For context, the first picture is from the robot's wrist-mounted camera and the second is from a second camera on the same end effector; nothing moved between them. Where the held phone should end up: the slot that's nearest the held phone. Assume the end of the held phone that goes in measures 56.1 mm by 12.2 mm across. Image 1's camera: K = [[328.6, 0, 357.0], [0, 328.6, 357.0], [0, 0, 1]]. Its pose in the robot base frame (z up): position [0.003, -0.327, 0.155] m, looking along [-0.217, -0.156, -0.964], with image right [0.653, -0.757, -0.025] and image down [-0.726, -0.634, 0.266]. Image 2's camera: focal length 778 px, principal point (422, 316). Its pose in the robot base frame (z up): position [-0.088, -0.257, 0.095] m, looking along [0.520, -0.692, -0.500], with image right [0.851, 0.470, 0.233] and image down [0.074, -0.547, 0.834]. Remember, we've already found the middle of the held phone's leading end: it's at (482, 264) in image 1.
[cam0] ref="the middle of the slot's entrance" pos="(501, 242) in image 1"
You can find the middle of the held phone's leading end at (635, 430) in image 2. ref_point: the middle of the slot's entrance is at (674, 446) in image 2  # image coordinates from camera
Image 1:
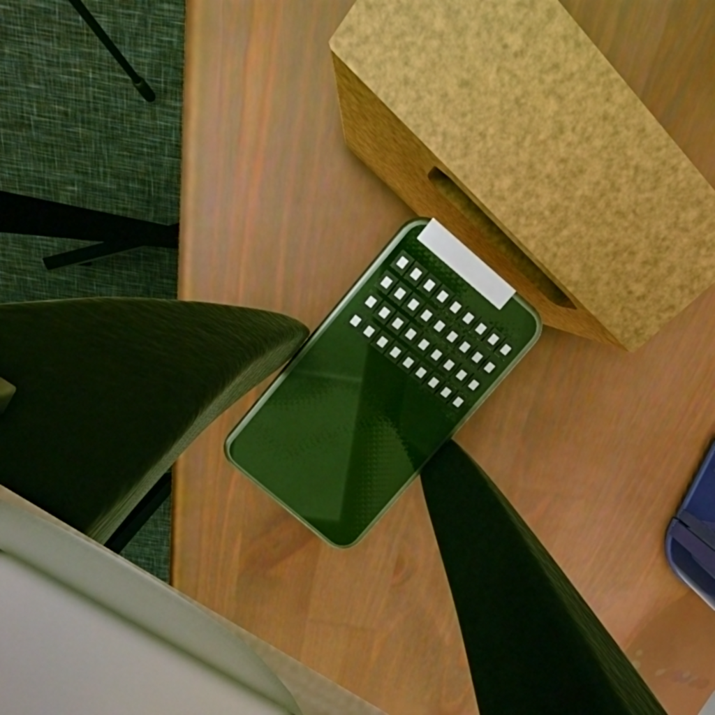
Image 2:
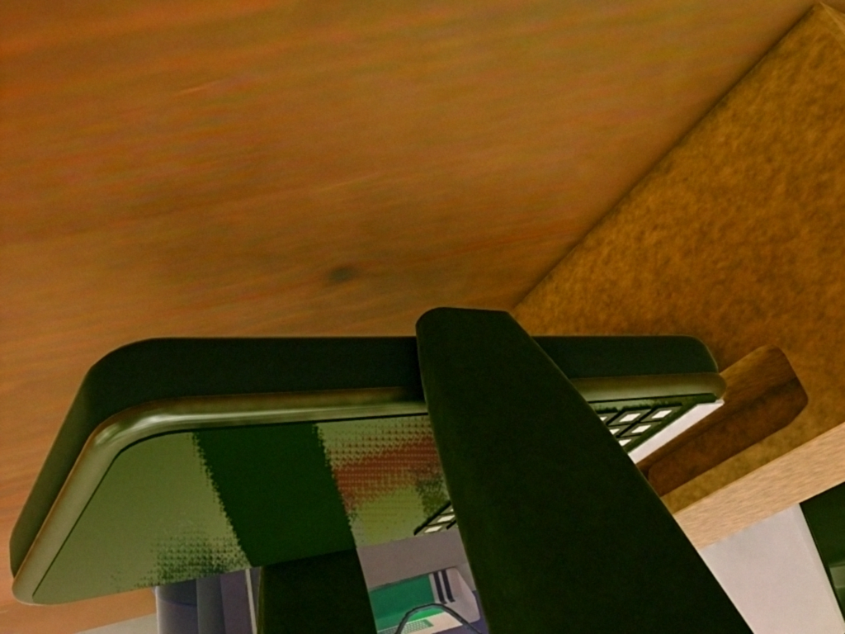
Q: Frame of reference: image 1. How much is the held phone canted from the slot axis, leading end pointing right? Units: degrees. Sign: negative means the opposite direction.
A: -4

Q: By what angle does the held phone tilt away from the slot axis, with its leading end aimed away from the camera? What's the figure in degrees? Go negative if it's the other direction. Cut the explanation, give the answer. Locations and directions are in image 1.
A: 3

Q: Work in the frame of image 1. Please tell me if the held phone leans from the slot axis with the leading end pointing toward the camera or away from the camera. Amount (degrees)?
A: Away, 3 deg

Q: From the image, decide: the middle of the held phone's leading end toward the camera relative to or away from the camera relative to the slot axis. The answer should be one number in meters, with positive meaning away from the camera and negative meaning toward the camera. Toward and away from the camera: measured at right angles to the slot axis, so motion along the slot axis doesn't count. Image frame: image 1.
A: 0.004
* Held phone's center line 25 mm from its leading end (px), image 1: (430, 328)
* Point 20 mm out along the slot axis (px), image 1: (452, 294)
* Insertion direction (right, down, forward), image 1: [0.65, -0.73, -0.22]
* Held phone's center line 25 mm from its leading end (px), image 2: (534, 442)
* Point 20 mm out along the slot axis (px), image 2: (599, 447)
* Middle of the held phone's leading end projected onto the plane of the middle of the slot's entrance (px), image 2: (661, 430)
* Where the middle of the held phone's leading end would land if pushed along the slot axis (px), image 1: (499, 246)

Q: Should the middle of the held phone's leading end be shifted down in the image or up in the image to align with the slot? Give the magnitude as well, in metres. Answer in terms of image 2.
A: Down, 0.003 m

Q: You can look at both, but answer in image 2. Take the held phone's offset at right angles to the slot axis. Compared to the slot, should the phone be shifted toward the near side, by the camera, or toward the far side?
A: Toward the near side, 3 mm.

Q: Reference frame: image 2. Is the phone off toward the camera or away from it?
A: away
